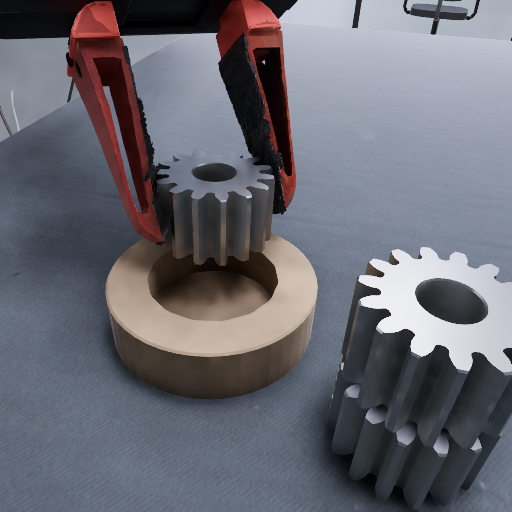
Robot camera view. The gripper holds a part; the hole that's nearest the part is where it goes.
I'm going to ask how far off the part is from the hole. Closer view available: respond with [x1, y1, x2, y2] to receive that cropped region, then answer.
[110, 120, 350, 360]
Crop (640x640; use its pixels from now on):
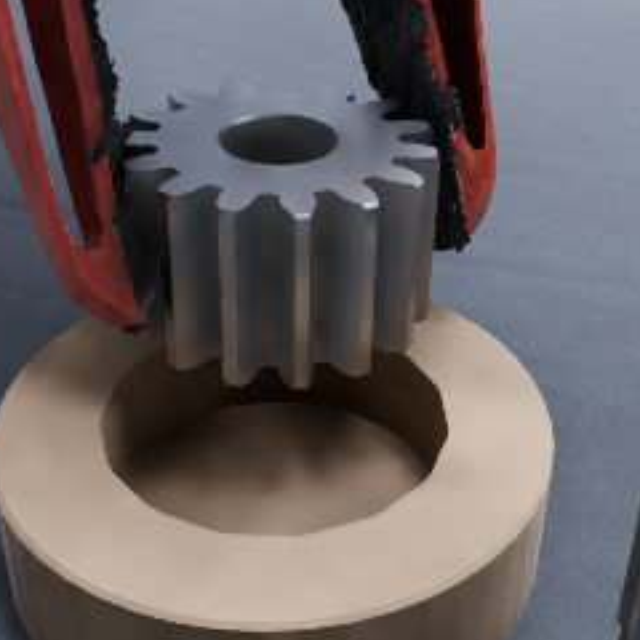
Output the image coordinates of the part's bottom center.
(278, 302)
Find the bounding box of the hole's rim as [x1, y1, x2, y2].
[101, 318, 446, 535]
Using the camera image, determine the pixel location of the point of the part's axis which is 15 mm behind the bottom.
(278, 208)
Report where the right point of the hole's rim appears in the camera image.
(447, 412)
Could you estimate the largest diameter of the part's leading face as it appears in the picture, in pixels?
301 px
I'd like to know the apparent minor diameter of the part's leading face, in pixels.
160 px
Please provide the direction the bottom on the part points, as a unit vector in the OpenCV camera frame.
[-0.05, 0.82, 0.57]
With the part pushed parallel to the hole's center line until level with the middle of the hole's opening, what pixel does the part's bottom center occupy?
(279, 325)
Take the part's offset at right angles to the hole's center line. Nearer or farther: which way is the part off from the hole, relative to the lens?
Farther
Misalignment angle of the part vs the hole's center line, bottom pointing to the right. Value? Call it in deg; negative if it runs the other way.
-1
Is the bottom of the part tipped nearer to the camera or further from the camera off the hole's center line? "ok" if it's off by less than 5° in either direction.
ok
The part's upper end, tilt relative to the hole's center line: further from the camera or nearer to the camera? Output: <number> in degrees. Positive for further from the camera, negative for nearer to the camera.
1
